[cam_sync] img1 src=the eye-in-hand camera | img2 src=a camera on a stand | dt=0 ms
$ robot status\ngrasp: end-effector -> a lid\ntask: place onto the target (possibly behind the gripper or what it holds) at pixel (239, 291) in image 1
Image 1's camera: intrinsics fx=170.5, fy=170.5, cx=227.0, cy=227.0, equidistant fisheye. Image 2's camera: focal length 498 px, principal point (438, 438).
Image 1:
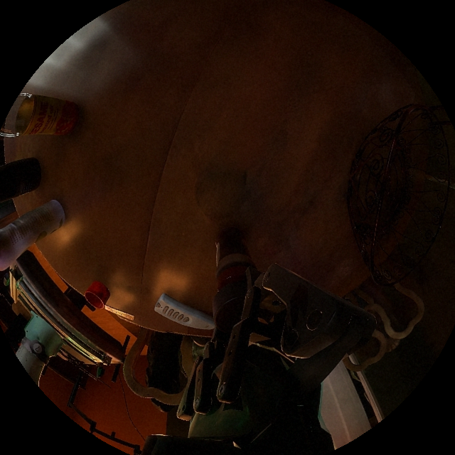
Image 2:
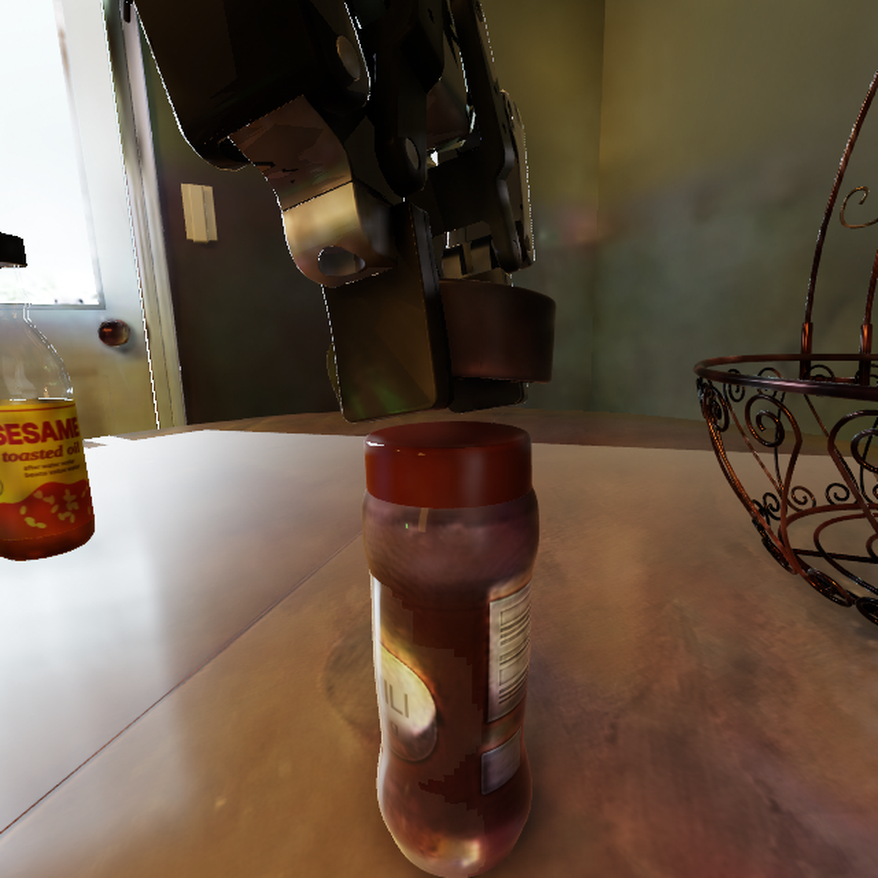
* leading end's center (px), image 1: (241, 301)
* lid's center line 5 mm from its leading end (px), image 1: (242, 305)
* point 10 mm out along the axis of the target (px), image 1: (240, 299)
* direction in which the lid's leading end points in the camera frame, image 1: [-0.14, -0.32, 0.94]
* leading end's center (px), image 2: (446, 378)
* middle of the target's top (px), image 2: (447, 431)
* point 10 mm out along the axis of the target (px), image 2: (446, 391)
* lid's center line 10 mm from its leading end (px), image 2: (448, 336)
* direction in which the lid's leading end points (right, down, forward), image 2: [-0.05, 0.99, 0.11]
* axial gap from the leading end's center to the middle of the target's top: 13.2 mm
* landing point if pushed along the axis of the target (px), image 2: (447, 431)
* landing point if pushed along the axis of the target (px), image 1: (239, 291)
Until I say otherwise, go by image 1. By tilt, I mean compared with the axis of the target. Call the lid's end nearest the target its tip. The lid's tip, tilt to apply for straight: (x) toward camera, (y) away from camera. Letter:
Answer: x
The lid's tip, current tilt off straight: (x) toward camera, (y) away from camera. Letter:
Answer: y
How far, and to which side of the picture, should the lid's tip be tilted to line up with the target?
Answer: 5.3° to the right
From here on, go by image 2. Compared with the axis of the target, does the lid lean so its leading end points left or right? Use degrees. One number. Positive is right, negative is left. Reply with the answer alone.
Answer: -4.3
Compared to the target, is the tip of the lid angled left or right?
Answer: Left.
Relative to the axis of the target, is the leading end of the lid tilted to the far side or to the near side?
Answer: near side
